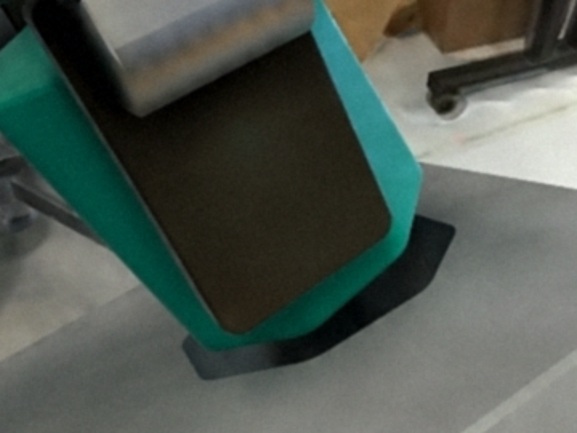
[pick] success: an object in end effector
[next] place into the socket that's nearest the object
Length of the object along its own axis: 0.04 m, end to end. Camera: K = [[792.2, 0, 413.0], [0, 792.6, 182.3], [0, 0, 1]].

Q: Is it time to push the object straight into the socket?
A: Not yet. Tilt the object's back end 9° right and 15° away from the camera, pivoting on its leading end. Then slide it straight in.
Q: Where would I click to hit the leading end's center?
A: (298, 239)
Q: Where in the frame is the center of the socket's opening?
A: (317, 286)
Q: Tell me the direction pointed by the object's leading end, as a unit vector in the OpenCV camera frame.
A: [0.44, 0.72, 0.54]
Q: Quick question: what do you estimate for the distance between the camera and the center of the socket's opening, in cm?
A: 11.4 cm
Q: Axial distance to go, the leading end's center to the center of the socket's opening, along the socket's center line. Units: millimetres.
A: 7 mm
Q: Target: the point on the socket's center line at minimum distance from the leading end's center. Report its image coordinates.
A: (295, 241)
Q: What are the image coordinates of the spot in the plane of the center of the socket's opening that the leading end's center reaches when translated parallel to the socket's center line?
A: (320, 283)
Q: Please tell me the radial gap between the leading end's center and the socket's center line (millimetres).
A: 1 mm
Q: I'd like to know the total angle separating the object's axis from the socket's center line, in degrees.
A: 18°
